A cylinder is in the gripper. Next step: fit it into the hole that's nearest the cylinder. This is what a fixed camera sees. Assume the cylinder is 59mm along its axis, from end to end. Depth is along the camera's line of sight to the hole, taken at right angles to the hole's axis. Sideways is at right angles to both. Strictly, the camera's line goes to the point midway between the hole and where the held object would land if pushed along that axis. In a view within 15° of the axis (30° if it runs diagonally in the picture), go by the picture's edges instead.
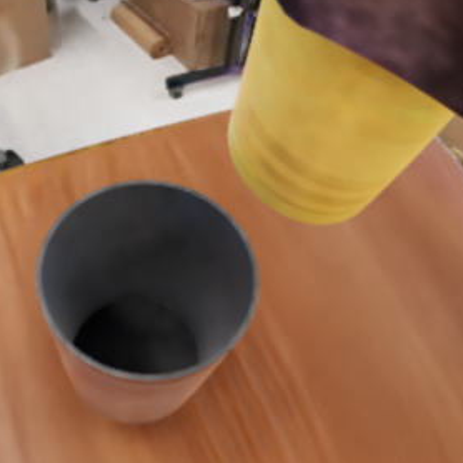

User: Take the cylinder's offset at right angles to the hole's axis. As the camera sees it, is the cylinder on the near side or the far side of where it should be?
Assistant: the far side

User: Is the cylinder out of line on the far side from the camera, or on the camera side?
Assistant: On the far side from the camera, 22.7 mm.

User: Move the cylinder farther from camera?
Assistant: No

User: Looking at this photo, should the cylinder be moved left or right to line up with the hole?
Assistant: It should be moved left.

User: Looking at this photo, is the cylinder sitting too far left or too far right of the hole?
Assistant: It's sitting too far right.

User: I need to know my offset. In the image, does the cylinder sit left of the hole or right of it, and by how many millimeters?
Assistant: Right of it, 20.3 mm

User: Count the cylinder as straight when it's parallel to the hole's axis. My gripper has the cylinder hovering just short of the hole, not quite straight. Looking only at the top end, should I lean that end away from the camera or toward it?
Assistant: Away from the camera.

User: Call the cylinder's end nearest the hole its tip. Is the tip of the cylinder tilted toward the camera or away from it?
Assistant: away

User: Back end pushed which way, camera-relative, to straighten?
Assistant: Away from the camera.
